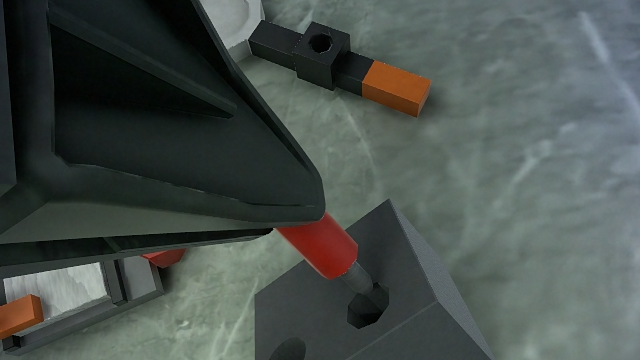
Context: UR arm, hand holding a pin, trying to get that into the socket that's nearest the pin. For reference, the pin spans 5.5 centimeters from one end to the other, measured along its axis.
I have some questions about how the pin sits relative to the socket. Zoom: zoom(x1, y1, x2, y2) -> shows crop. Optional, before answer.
zoom(300, 190, 450, 340)
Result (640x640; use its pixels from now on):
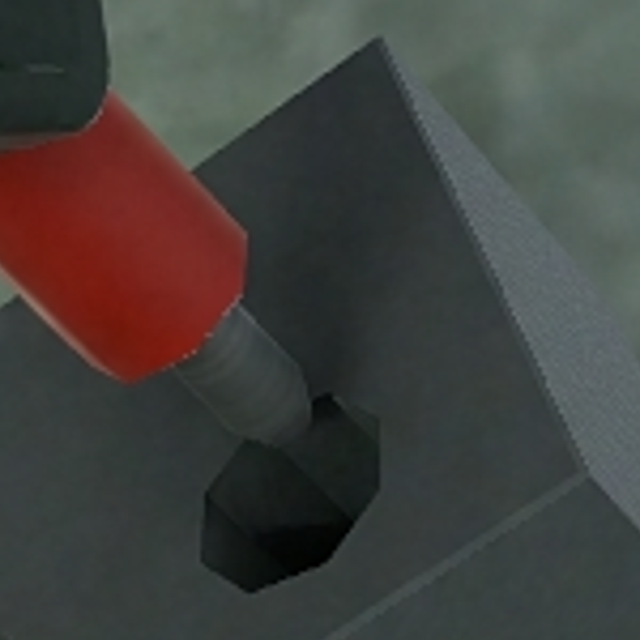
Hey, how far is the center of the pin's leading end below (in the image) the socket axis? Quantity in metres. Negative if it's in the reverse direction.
-0.0031
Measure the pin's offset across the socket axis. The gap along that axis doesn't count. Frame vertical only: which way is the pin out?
Toward the top
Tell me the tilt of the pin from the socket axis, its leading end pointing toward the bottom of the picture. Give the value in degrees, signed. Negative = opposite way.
0
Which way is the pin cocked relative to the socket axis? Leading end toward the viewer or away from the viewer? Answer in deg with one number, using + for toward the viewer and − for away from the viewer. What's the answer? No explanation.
1
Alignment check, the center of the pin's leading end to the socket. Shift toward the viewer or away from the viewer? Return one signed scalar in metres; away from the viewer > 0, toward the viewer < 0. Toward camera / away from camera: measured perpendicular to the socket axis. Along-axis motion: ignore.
-0.0021
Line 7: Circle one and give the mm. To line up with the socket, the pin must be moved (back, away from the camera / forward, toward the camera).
Forward, toward the camera, 2.1 mm
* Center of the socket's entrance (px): (289, 490)
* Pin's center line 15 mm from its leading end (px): (151, 282)
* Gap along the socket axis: 0.0020 m
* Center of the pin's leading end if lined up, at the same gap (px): (271, 472)
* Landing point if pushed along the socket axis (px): (307, 442)
